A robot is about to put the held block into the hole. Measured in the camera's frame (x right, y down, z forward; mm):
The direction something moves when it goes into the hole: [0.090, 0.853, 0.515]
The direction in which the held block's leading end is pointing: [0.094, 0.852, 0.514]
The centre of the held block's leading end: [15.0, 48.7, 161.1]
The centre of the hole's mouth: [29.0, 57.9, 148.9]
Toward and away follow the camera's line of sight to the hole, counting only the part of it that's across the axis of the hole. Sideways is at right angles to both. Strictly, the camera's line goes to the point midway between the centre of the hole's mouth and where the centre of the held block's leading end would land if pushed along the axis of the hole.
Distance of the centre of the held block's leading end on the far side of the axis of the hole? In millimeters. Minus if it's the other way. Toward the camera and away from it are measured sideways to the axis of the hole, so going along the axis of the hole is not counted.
13.7
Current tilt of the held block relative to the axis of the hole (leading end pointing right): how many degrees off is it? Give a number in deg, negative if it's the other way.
0.2
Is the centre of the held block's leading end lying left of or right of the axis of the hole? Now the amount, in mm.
15.2 mm left
